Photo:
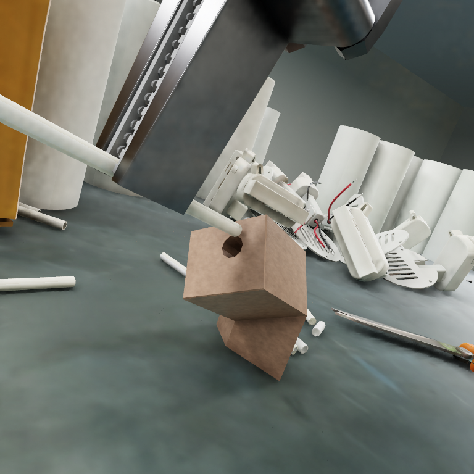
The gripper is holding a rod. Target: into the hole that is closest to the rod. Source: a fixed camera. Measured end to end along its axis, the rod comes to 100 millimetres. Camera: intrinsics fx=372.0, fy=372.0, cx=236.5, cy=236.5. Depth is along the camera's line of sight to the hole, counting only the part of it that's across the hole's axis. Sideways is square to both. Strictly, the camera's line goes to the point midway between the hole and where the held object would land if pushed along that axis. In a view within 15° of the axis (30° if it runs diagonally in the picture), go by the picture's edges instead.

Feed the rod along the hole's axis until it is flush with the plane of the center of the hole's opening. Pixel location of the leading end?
[239, 233]
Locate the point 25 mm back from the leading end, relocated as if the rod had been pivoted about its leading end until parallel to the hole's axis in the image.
[197, 200]
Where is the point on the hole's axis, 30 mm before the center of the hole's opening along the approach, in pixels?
[184, 212]
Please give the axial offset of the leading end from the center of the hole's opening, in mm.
2.6
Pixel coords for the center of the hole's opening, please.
[232, 246]
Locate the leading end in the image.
[236, 230]
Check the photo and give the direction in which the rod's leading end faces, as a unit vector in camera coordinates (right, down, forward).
[0.57, 0.28, 0.77]
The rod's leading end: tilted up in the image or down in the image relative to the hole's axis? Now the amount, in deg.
7.0° up
